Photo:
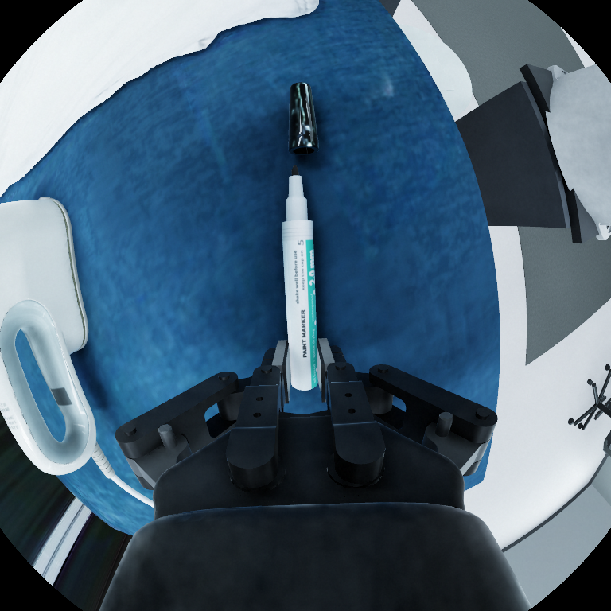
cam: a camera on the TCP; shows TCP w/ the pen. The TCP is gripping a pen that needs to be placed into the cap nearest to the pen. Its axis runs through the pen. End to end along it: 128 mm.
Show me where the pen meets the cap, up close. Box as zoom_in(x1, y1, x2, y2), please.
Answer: zoom_in(250, 140, 350, 240)
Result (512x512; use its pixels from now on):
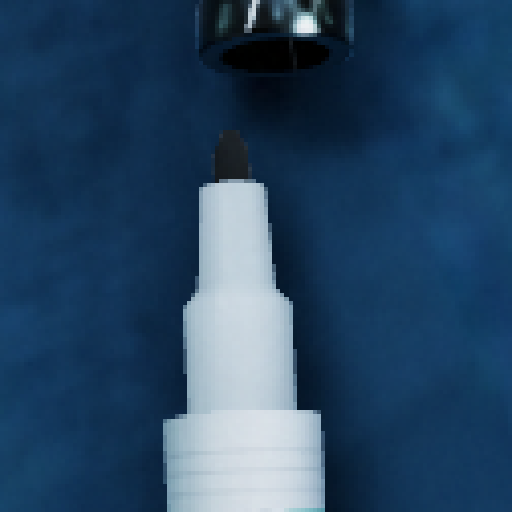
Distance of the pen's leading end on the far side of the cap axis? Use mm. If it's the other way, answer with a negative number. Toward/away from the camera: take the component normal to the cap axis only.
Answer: 2
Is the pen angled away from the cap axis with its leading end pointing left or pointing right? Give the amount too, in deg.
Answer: 0°
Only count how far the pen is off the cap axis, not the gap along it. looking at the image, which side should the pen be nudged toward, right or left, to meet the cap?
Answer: right
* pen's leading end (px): (230, 131)
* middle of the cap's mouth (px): (275, 55)
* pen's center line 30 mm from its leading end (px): (241, 403)
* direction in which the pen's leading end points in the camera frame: [-0.04, -0.97, -0.23]
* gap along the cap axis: 8 mm
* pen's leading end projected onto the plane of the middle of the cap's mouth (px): (226, 63)
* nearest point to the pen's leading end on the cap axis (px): (279, 124)
